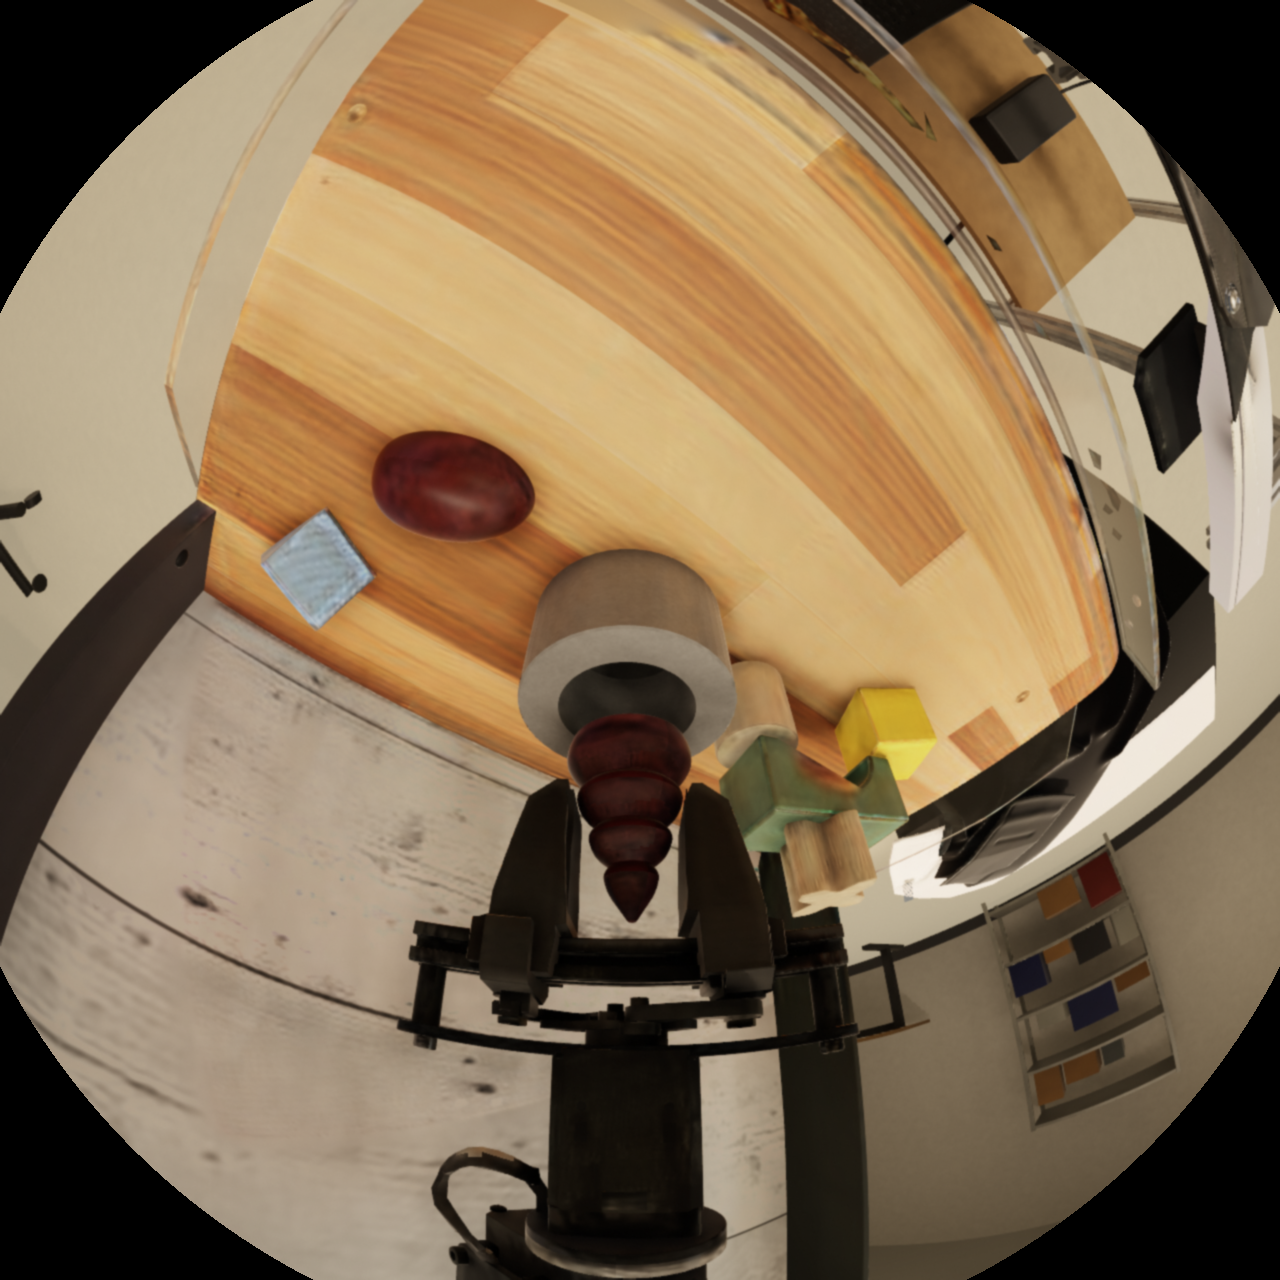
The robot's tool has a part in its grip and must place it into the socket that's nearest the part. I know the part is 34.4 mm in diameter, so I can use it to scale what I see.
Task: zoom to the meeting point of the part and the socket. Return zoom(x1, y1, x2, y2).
zoom(460, 650, 830, 1020)
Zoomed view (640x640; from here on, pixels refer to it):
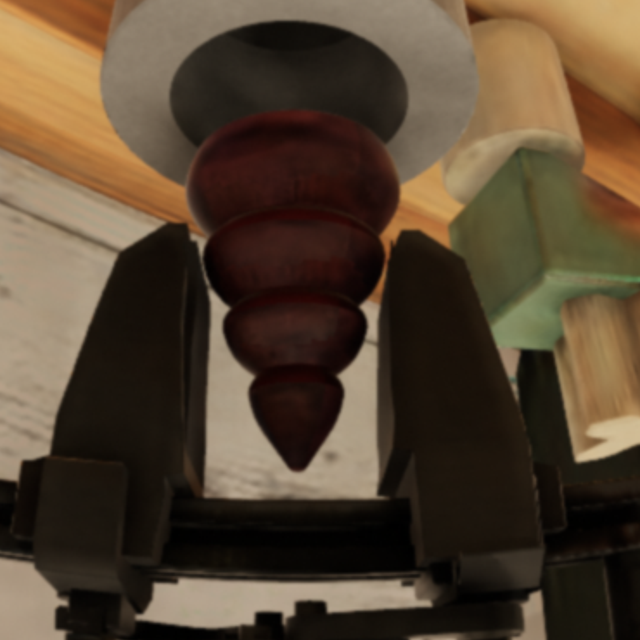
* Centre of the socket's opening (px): (288,106)
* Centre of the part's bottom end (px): (292,156)
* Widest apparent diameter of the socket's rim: 239 px
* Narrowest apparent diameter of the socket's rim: 155 px
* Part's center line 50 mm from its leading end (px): (297,454)
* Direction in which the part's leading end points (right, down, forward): [-0.02, -0.71, 0.70]
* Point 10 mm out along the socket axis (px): (288,155)
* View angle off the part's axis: 56.9°
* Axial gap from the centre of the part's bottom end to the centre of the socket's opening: 4.6 mm
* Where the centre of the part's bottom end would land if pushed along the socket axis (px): (292,134)
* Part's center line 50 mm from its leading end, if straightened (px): (292,448)
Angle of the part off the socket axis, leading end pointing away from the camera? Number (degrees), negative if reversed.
-3.9
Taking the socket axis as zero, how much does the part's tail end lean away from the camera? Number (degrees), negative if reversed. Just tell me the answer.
+3.9
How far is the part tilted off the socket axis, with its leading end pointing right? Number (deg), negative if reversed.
-0.8
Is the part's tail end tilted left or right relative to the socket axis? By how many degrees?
Right, 0.8°
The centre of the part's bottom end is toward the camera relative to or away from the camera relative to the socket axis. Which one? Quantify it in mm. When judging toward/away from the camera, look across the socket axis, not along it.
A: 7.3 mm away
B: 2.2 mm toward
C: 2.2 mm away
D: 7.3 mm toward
A
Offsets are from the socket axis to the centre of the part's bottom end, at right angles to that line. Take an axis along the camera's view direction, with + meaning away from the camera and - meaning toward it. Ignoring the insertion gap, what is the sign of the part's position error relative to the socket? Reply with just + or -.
+
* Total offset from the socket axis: 7.3 mm
